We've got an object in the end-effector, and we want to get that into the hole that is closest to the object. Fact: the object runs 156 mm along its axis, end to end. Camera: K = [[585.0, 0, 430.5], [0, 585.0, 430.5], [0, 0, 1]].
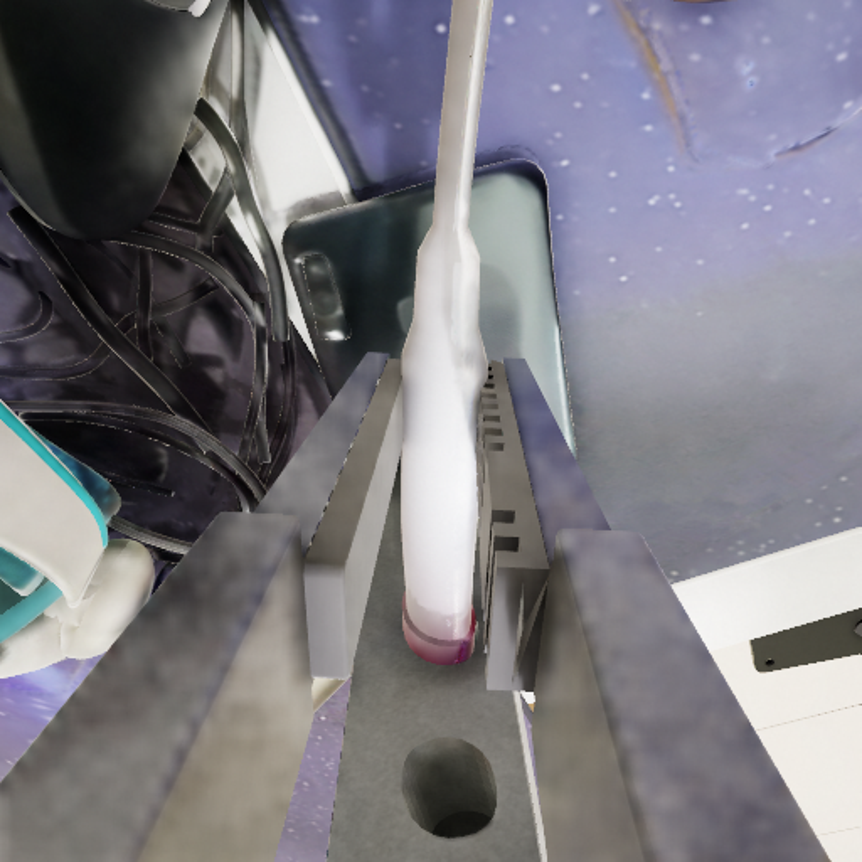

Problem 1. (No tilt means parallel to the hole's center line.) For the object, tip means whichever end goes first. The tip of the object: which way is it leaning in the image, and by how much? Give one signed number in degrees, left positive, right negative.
11°

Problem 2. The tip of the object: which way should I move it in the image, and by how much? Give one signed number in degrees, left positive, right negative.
-11°

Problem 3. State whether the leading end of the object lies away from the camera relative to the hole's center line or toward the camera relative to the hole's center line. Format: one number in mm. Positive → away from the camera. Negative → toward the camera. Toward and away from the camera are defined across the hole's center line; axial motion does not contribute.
-5

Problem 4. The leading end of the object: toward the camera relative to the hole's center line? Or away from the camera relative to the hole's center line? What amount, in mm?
5 mm toward

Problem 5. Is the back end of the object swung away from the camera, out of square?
No
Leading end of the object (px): [438, 632]
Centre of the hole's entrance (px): [441, 628]
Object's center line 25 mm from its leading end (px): [442, 546]
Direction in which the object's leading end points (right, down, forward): [-0.02, 0.82, 0.57]
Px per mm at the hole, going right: 4.6
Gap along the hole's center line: 4 mm
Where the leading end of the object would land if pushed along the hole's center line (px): [442, 647]
